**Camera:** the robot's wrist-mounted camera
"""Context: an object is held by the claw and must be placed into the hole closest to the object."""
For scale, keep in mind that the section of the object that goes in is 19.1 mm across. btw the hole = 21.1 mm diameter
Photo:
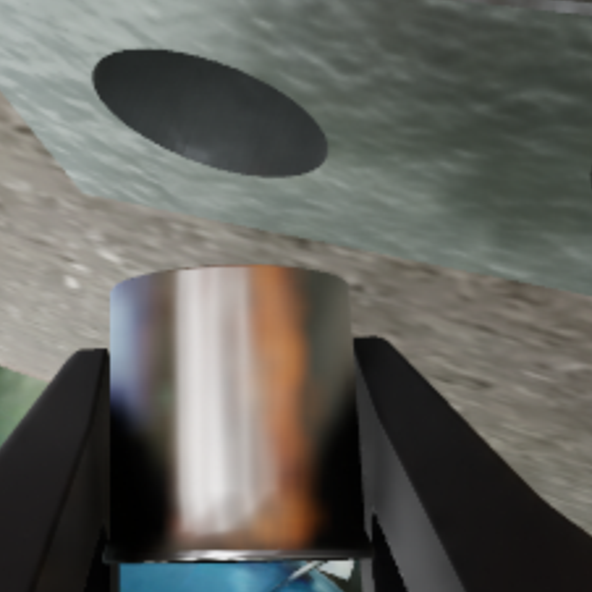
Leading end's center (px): [229, 290]
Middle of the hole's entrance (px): [208, 117]
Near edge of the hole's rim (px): [223, 63]
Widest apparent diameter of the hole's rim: 248 px
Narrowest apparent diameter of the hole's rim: 101 px
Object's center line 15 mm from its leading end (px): [235, 485]
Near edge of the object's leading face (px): [245, 263]
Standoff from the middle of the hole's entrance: 13.7 mm
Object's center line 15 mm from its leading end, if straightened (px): [166, 471]
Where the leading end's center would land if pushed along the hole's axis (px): [280, 142]

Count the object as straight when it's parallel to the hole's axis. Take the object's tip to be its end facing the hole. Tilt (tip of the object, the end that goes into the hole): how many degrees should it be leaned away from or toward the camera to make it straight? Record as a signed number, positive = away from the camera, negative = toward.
4.1°

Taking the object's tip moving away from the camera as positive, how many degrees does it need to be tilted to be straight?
4.1°

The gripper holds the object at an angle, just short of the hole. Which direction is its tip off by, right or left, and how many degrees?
Left, 20.9 degrees

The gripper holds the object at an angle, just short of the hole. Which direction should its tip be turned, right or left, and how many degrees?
Right, 20.9 degrees

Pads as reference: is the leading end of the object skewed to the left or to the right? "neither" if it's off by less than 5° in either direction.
neither
